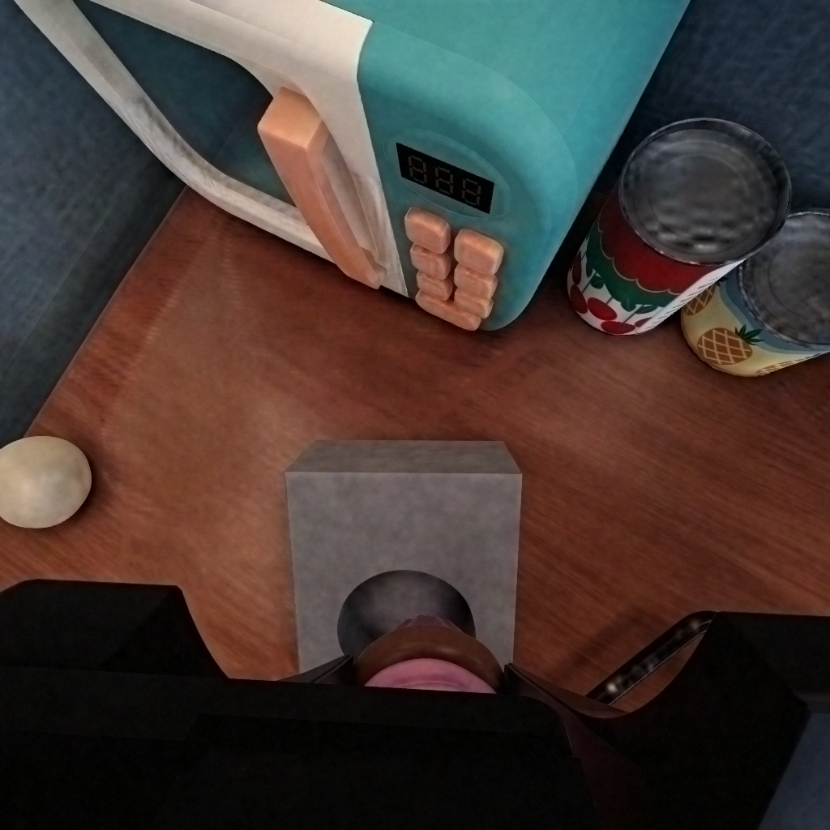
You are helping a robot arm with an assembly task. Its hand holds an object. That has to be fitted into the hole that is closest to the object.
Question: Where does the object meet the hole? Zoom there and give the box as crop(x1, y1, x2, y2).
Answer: crop(260, 460, 630, 830)
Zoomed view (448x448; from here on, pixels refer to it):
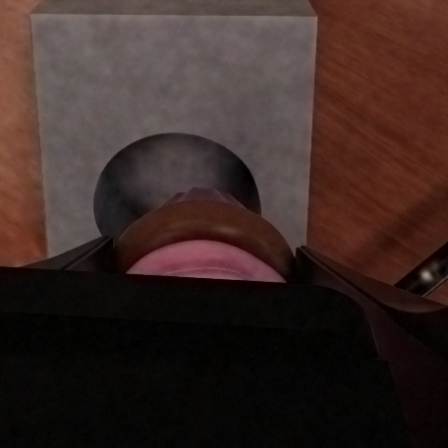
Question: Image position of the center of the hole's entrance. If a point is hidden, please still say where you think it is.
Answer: [177, 208]
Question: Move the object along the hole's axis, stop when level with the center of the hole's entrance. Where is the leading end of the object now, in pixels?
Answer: [203, 209]
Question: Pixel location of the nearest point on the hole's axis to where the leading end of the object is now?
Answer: [176, 222]
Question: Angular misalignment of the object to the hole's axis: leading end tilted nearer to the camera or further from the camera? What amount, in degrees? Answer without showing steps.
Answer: Nearer, 1°
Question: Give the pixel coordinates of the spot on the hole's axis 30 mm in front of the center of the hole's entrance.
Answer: [170, 291]
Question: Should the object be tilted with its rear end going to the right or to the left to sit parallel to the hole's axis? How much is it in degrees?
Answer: Left, 1°
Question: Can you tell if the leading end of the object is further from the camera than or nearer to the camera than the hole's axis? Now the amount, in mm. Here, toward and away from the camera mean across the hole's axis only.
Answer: Nearer, 0.6 mm
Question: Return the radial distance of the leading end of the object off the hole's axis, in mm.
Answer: 8.4 mm
